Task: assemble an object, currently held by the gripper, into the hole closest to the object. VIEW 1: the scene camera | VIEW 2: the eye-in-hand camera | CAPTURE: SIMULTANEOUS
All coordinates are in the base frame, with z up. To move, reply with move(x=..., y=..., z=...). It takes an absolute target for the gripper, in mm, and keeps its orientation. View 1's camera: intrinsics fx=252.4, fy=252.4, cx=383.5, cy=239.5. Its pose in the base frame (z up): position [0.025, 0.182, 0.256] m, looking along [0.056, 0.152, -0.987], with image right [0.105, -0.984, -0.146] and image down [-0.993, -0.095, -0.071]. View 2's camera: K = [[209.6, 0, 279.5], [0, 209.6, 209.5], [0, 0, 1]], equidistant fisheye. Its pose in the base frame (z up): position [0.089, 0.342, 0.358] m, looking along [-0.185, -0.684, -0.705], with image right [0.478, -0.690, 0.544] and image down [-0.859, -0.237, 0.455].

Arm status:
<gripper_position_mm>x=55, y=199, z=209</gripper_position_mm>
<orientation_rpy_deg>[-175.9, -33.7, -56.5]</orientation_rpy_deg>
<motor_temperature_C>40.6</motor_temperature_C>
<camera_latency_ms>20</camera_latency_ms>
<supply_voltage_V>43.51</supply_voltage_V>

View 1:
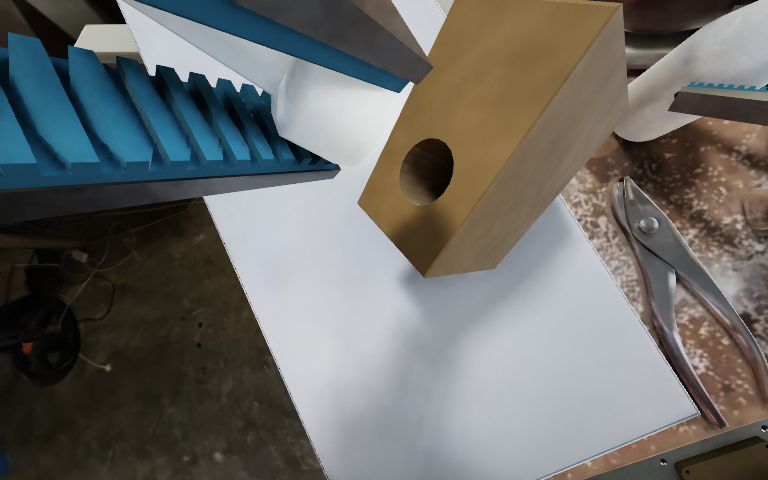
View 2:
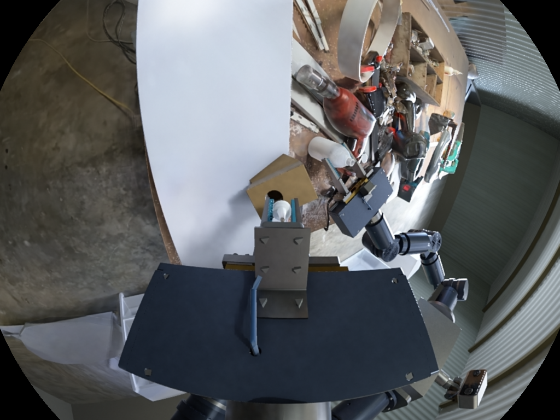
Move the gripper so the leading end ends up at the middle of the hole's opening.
move(x=56, y=187, z=177)
